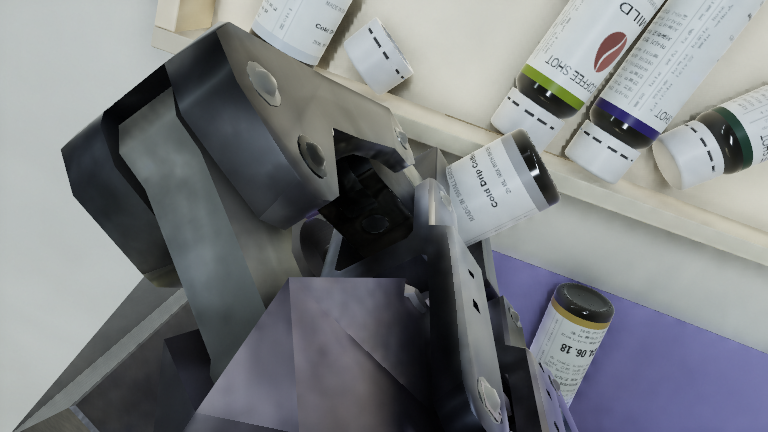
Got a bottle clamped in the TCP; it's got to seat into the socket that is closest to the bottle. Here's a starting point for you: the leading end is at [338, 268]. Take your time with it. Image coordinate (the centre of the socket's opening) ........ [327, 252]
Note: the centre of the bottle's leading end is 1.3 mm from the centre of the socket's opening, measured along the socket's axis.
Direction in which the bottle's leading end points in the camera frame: [-0.84, 0.45, 0.31]
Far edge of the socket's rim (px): [345, 243]
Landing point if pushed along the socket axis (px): [335, 269]
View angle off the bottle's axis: 65°
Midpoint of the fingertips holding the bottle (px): [433, 205]

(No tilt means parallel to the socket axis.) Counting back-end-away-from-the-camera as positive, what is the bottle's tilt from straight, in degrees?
8 degrees
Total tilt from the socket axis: 8°
